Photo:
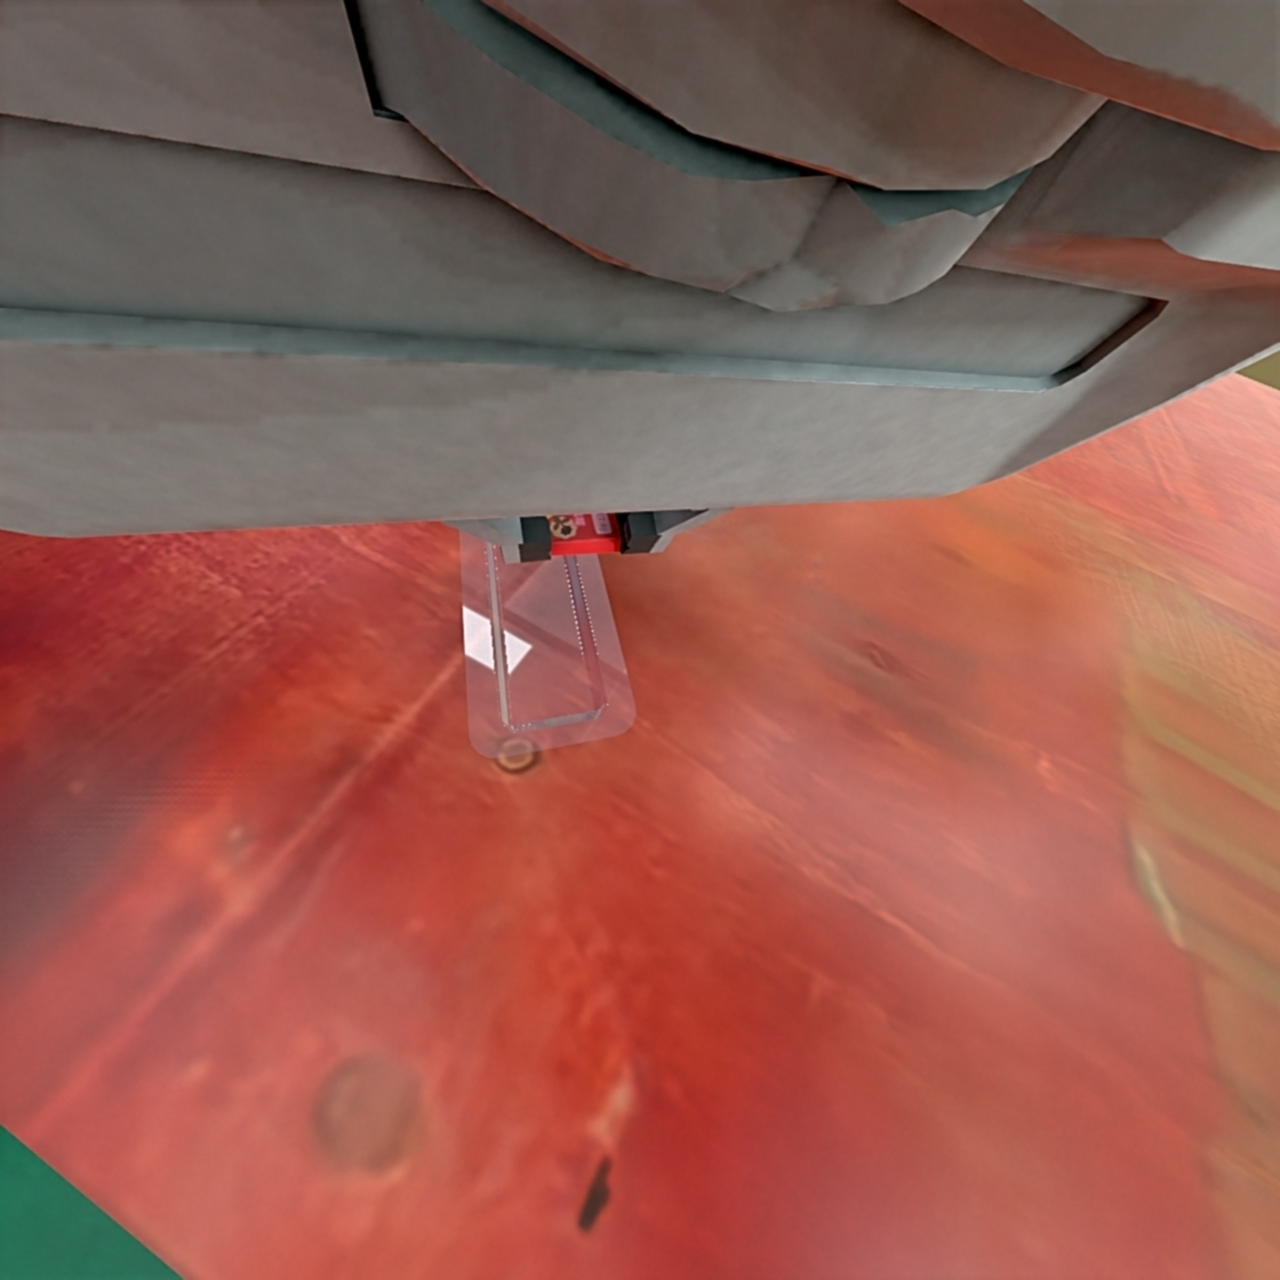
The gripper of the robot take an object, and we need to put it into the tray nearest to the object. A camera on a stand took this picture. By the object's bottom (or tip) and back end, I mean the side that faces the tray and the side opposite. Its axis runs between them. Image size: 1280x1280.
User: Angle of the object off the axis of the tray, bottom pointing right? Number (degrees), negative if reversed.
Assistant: -1

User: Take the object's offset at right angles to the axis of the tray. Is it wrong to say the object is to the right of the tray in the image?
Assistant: No

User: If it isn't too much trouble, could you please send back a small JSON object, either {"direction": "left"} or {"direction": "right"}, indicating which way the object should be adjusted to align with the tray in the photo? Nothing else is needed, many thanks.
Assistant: {"direction": "left"}

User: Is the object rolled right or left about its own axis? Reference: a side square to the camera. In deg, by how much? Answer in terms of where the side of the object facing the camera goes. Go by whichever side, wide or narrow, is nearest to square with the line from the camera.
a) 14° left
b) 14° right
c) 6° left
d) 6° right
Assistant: b

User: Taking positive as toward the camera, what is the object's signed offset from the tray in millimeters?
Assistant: -3.7 mm

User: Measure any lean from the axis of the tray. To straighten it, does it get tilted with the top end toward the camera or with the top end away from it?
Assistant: Top away

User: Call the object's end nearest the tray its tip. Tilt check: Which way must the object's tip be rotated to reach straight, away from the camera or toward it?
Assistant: The tip must be rotated 7° toward the camera.
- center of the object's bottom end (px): (582, 534)
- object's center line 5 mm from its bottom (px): (583, 525)
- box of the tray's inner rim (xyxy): [477, 440, 608, 727]
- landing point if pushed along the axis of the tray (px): (581, 545)
